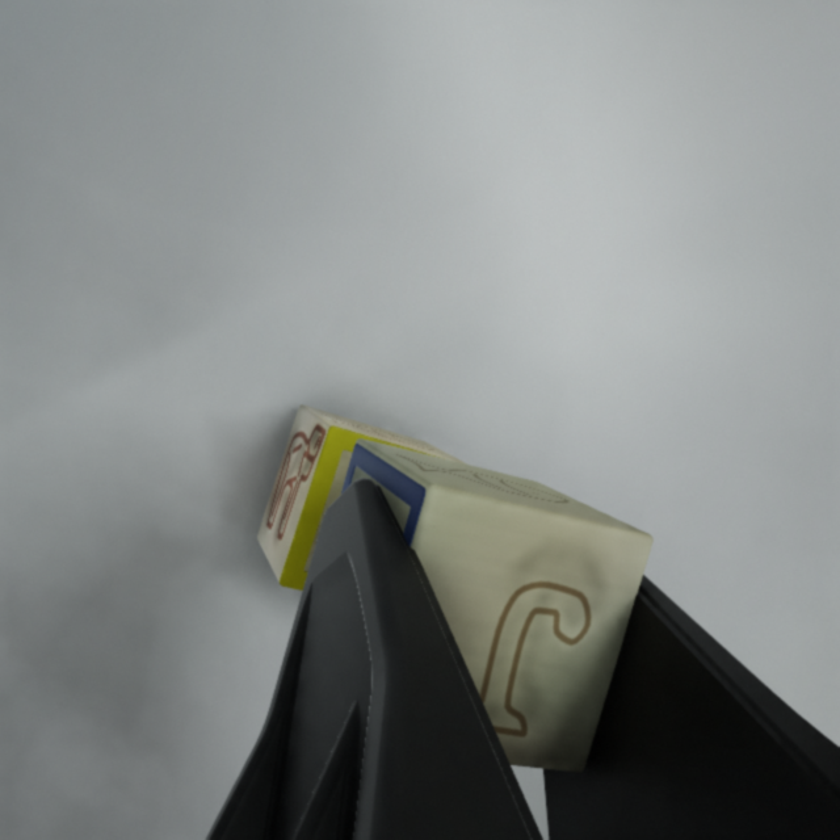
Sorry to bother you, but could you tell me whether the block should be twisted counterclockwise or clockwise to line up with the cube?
Clockwise
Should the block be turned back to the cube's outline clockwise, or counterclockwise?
clockwise
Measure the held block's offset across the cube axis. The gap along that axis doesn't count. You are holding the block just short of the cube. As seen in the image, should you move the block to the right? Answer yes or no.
Yes
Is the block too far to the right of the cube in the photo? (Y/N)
N
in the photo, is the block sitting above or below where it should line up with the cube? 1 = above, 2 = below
1
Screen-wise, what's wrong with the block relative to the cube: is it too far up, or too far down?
It's too far up on the screen.
